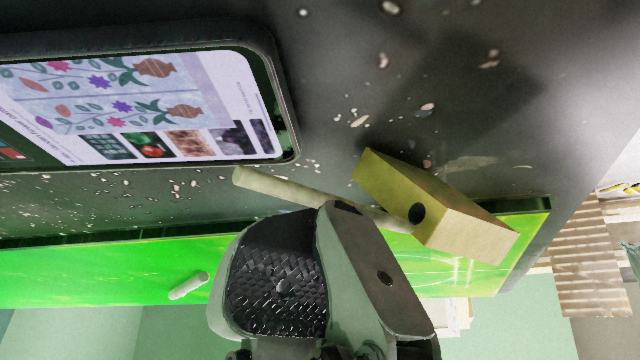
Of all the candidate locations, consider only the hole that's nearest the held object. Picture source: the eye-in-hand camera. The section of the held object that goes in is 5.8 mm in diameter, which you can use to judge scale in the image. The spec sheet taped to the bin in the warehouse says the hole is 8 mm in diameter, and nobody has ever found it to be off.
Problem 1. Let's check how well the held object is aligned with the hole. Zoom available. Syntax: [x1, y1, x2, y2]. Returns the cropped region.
[350, 160, 460, 270]
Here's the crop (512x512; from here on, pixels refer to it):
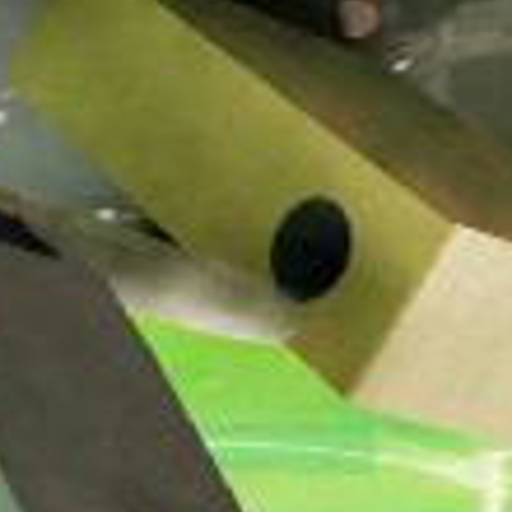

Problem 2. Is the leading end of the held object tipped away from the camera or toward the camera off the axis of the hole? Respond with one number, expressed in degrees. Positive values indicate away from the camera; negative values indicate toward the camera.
0

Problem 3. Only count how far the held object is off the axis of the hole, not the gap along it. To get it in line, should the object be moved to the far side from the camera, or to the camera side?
To the far side from the camera, 1.9 mm.

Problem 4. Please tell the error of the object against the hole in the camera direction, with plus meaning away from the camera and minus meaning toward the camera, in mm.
-1.9 mm
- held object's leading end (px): (292, 321)
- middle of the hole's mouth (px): (310, 249)
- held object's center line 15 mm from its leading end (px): (155, 279)
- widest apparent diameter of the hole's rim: 100 px
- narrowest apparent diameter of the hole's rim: 73 px
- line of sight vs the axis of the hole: 44°
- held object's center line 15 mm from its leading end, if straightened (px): (155, 281)
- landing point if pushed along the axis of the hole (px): (305, 324)
